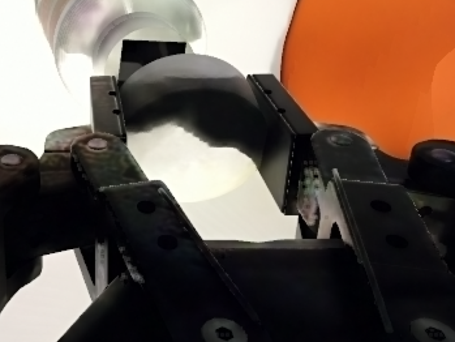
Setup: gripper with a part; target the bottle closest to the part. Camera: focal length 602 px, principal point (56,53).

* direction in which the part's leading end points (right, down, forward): [0.01, -0.54, 0.84]
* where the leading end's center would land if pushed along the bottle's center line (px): (153,76)
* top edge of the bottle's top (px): (153,26)
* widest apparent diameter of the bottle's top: 96 px
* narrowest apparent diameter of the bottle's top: 86 px
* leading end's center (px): (182,112)
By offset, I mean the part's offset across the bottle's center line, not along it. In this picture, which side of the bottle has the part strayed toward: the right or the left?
It has strayed toward the right.
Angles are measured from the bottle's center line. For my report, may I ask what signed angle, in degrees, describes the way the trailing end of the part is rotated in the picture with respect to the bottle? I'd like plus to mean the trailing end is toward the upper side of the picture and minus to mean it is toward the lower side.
-15°
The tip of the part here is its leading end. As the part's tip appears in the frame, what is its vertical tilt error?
Tip tilted up
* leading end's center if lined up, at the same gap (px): (179,108)
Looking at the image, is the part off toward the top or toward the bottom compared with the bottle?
It's off toward the bottom of the image.
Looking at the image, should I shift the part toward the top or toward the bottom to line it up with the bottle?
Shift it toward the top of the image.
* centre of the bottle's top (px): (150,72)
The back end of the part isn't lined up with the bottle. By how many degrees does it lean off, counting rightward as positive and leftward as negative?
-7°
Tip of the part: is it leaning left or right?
Right.
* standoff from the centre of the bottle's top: 29 mm
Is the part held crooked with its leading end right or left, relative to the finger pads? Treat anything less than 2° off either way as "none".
none
